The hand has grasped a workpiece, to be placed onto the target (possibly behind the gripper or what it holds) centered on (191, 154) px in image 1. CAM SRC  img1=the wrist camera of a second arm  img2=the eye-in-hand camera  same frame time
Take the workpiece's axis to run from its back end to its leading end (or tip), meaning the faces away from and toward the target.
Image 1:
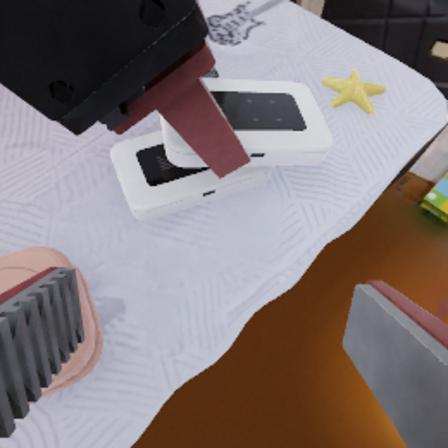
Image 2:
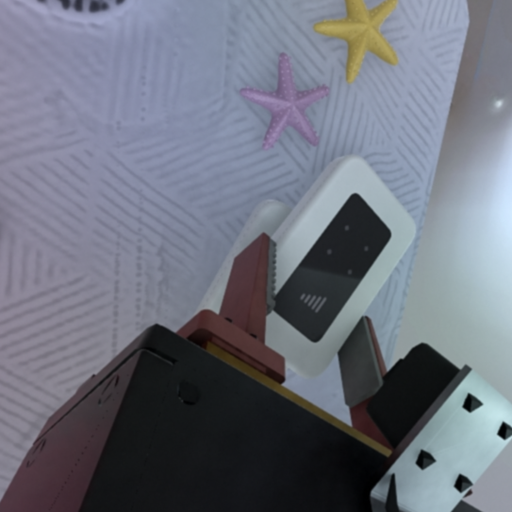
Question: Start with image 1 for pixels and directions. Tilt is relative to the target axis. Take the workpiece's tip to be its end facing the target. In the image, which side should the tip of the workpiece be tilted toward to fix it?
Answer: Right

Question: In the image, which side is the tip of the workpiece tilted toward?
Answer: Left

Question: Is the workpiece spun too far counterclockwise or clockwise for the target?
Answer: Clockwise

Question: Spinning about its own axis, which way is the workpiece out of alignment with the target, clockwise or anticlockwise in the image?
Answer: It's out clockwise.

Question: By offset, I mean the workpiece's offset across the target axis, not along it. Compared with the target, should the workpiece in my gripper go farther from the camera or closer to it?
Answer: It should go closer to the camera.

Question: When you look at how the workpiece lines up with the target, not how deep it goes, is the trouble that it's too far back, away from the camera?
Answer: Yes

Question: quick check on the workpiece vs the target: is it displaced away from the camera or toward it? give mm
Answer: away from the camera, 6.1 mm

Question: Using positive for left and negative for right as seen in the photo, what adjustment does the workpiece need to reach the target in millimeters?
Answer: +30.9 mm

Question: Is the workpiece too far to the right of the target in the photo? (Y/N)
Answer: Y
